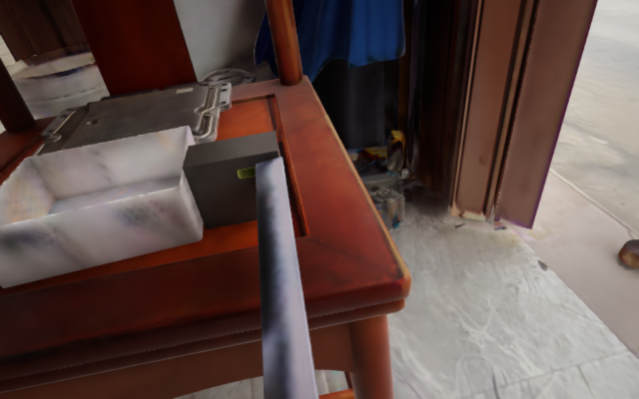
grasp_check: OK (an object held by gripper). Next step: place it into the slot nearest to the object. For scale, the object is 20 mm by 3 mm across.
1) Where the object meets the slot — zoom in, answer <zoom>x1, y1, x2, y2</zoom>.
<zoom>220, 130, 340, 250</zoom>
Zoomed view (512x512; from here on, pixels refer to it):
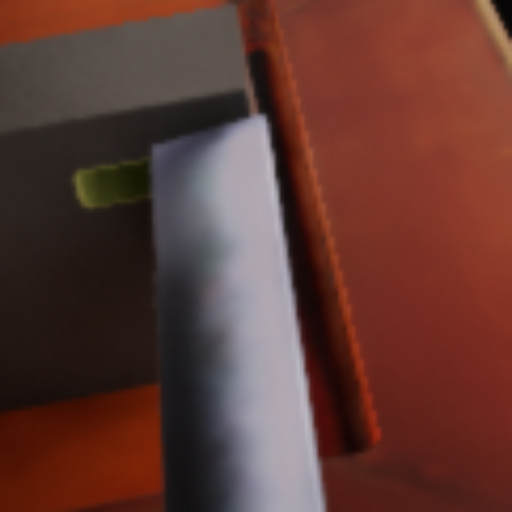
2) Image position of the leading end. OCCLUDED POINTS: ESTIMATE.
[208, 138]
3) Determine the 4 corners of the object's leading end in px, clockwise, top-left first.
[148, 147], [264, 113], [269, 128], [154, 162]
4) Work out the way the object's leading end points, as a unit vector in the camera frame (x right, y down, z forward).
[-0.15, -0.59, 0.79]
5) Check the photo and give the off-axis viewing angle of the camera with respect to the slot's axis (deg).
31
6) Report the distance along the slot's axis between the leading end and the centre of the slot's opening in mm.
3.3 mm
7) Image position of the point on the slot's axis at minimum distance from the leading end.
[153, 187]
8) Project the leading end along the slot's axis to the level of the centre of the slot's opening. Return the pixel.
[208, 128]
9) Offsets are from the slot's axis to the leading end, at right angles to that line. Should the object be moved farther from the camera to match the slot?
Yes
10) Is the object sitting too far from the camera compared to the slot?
No
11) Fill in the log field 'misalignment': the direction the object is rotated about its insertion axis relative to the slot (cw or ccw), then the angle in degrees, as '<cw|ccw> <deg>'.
ccw 7
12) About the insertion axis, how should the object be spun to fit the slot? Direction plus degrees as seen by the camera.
CW 7°
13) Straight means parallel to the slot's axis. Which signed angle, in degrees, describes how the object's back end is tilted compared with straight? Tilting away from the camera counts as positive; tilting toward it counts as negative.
+2°
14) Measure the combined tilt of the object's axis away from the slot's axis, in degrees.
2
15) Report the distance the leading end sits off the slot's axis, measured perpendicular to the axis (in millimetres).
13.2
